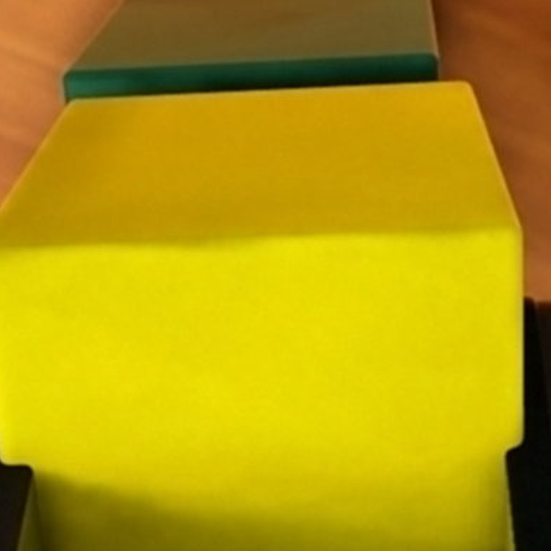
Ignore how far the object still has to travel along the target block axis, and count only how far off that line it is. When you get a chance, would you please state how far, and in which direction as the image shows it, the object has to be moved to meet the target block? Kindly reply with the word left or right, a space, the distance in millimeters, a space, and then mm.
left 1.9 mm
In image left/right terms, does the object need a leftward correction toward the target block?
Yes
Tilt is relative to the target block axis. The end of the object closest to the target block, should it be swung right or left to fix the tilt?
It should be swung right.
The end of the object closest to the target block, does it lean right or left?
It leans left.
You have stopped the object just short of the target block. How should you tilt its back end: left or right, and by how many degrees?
Left, 2°
